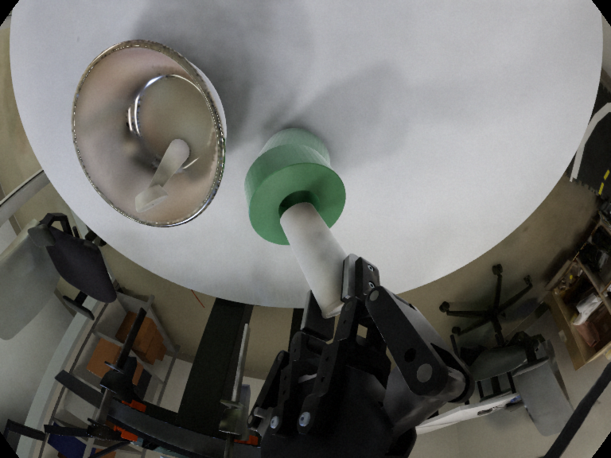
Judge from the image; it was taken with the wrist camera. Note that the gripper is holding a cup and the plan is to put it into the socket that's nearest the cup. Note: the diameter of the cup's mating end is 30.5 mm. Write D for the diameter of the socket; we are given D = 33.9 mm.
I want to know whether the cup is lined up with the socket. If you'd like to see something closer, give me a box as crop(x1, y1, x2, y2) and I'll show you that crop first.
crop(200, 180, 370, 350)
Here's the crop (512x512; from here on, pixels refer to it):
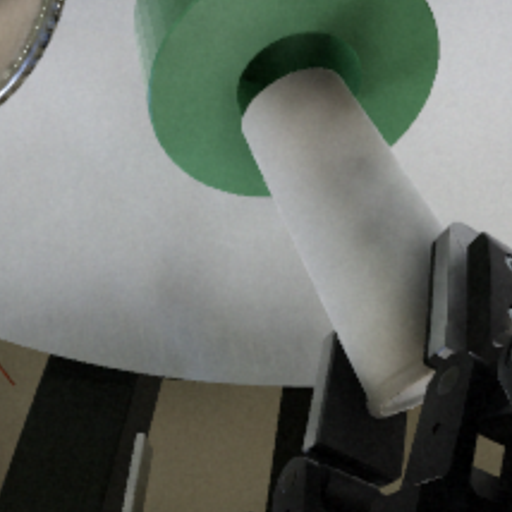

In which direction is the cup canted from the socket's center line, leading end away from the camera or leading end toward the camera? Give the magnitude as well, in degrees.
Toward, 17°

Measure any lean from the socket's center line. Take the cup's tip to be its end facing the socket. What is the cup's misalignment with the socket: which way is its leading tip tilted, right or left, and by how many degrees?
Left, 5 degrees

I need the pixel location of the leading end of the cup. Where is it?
(292,106)

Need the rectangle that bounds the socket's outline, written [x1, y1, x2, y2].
[236, 32, 361, 137]

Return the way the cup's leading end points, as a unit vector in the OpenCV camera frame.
[-0.44, -0.77, 0.47]

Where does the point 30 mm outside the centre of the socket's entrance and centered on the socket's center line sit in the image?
(336,162)

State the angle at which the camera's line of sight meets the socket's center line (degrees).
40°

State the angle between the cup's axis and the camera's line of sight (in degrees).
58°

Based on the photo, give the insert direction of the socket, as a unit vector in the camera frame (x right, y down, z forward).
[-0.29, -0.64, 0.71]

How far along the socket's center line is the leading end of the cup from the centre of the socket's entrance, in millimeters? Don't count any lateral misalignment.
6.2 mm

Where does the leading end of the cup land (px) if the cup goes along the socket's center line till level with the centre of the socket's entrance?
(286,91)

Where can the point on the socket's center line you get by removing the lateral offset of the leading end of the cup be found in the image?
(307,101)
